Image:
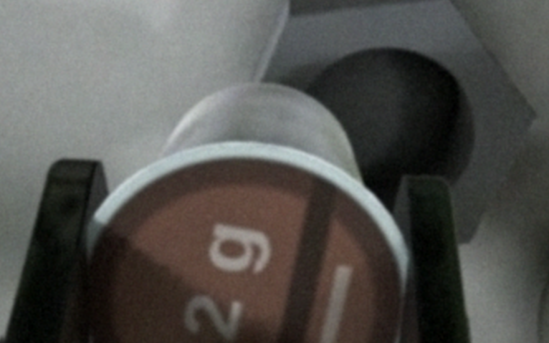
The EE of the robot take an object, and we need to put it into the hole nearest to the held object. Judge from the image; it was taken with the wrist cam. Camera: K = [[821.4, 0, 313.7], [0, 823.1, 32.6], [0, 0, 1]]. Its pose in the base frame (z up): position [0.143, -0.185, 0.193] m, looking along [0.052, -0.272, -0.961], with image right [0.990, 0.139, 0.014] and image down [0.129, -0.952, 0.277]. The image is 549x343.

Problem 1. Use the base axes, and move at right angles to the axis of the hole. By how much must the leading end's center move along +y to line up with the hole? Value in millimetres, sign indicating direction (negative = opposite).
2.6
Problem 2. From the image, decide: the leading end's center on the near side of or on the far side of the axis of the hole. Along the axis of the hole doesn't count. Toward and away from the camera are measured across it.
near side
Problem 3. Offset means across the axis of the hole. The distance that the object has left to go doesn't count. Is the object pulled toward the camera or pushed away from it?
pulled
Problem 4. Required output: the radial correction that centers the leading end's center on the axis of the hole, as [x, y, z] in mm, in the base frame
[25.4, 2.6, 0.0]
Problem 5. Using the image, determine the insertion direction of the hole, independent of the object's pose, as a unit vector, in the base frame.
[0.00, 0.00, -1.00]
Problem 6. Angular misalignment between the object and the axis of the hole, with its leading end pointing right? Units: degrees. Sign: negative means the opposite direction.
0
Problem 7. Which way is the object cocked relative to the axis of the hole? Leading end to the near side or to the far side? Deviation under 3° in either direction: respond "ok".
ok
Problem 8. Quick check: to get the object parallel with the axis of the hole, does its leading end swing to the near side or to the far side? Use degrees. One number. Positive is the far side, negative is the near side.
-1
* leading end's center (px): (260, 169)
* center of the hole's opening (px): (383, 135)
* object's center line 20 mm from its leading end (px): (254, 218)
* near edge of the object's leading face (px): (252, 80)
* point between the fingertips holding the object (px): (251, 193)
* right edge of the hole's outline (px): (475, 129)
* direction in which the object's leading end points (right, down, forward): [-0.01, -0.25, 0.97]
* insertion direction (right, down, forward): [-0.01, -0.28, 0.96]
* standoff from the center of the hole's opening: 18.4 mm
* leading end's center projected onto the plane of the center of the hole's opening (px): (264, 132)
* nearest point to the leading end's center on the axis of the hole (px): (392, 173)
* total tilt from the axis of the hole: 1°
